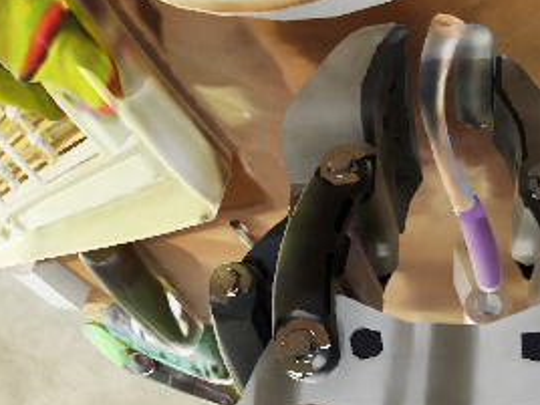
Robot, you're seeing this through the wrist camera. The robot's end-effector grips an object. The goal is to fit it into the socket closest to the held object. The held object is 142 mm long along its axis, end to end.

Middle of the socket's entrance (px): (488, 305)
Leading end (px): (489, 281)
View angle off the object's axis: 28°
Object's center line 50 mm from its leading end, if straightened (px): (496, 220)
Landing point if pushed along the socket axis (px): (486, 300)
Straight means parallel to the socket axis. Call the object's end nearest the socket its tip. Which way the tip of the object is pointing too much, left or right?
It points too much to the right.
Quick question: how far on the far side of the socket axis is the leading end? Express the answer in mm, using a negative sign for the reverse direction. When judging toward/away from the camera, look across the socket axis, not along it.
2.5
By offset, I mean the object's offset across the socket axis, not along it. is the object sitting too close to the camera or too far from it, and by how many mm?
too far from the camera, 2.5 mm
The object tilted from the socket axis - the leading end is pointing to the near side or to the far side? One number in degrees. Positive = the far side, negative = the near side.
3
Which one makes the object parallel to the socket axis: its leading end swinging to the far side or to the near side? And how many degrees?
Near side, 3°
